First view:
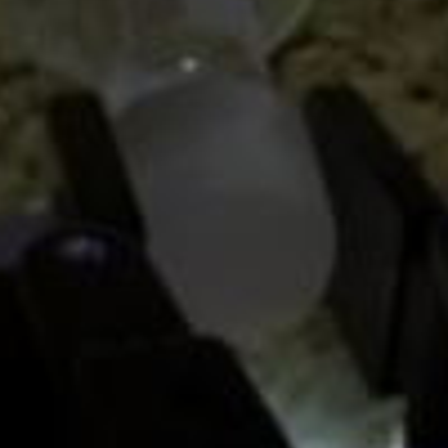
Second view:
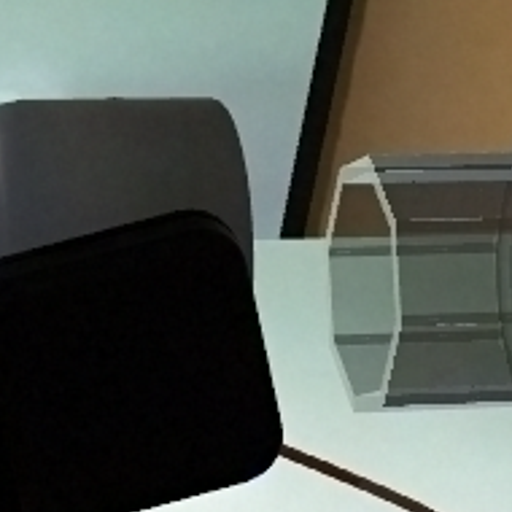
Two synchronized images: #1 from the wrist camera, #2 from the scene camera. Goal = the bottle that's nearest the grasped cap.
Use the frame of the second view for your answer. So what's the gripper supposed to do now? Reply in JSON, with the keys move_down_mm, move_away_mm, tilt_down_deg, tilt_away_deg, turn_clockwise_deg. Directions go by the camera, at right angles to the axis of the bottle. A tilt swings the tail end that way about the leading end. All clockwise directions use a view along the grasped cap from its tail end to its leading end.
{"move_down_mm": 2.0, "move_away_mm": 0.4, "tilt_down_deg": 2, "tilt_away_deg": -1, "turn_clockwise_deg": 0}
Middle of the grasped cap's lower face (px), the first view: [200, 165]
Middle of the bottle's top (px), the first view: [186, 88]
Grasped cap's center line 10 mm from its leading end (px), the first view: [212, 222]
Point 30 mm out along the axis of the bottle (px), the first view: [218, 250]
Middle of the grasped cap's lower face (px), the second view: [213, 265]
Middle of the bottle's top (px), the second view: [360, 285]
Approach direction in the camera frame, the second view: [0.96, -0.03, 0.29]
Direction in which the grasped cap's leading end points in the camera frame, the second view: [0.96, -0.01, 0.28]
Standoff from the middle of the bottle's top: 12.9 mm
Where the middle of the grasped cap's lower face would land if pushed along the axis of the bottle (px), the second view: [361, 261]
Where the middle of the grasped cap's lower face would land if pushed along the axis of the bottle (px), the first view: [187, 101]
